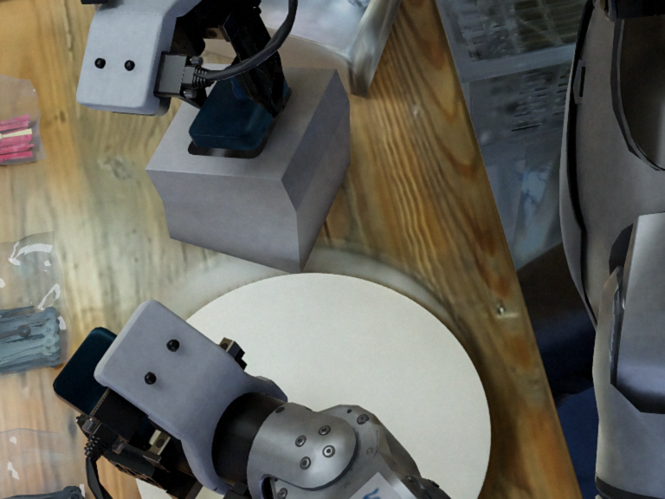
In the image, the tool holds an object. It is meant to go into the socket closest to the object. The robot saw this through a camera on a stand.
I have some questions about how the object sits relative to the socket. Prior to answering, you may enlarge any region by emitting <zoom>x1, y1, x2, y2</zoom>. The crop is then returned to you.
<zoom>140, 0, 350, 210</zoom>
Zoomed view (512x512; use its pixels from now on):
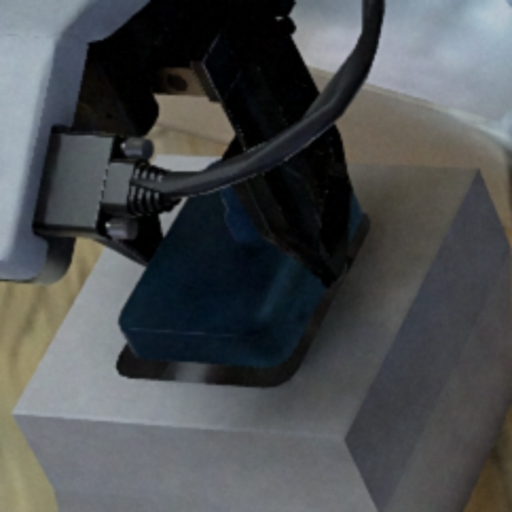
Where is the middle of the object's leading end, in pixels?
(251, 275)
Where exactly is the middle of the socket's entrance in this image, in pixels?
(247, 287)
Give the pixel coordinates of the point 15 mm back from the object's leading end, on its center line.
(229, 233)
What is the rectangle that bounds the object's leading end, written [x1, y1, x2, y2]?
[125, 187, 376, 370]
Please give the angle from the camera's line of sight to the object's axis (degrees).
51
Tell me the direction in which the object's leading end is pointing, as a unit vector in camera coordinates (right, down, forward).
[0.32, 0.63, 0.71]
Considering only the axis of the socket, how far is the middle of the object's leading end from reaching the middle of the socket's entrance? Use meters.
0.003 m
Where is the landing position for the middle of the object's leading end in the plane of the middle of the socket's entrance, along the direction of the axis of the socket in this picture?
(254, 282)
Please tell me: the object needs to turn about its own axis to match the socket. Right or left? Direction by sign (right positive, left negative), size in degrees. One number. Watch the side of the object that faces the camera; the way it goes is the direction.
1
